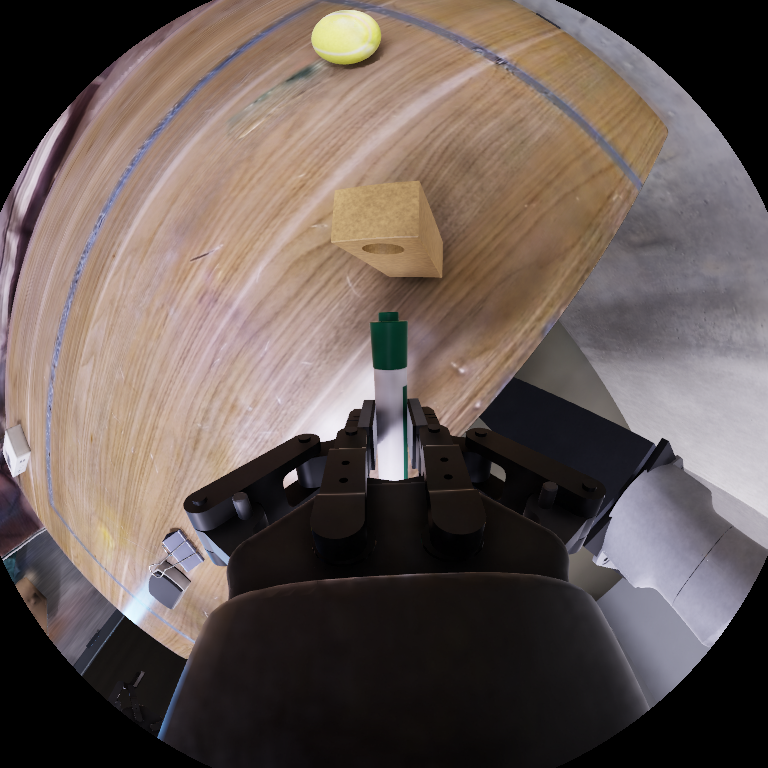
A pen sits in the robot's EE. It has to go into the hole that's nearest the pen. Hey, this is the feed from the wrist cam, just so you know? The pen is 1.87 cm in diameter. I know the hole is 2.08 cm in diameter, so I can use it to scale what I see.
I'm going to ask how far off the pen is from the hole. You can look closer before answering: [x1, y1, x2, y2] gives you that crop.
[300, 190, 570, 460]
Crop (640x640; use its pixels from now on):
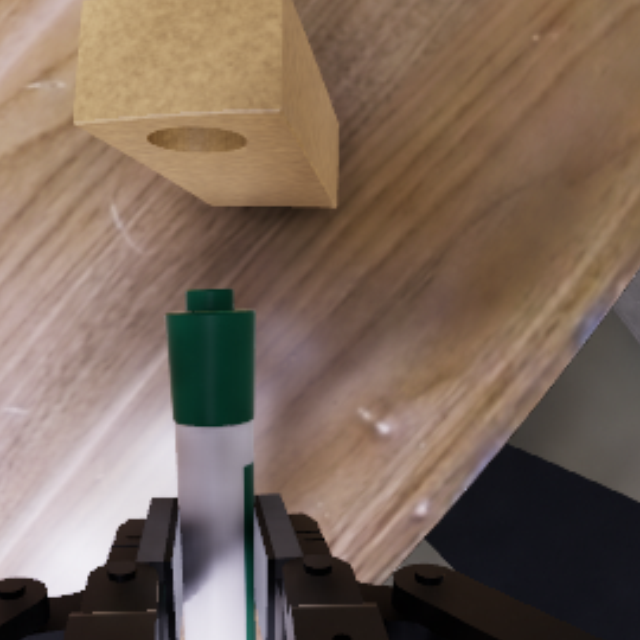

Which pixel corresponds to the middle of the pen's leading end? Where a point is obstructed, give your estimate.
(209, 289)

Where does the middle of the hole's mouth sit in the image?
(197, 140)

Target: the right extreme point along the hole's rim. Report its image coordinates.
(247, 142)

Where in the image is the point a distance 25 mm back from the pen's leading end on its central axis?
(213, 409)

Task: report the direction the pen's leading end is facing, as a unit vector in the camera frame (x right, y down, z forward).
[-0.04, -0.97, -0.25]

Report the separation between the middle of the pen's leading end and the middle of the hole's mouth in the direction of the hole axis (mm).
31

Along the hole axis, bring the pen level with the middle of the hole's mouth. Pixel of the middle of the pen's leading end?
(215, 141)

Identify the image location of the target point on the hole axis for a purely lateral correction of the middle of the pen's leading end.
(191, 288)

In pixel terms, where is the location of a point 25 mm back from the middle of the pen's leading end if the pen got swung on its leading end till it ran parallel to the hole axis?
(204, 409)

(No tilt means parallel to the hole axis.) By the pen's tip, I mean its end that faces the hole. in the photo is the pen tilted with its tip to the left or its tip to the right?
left

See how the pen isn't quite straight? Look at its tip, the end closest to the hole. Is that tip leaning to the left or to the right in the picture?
Left
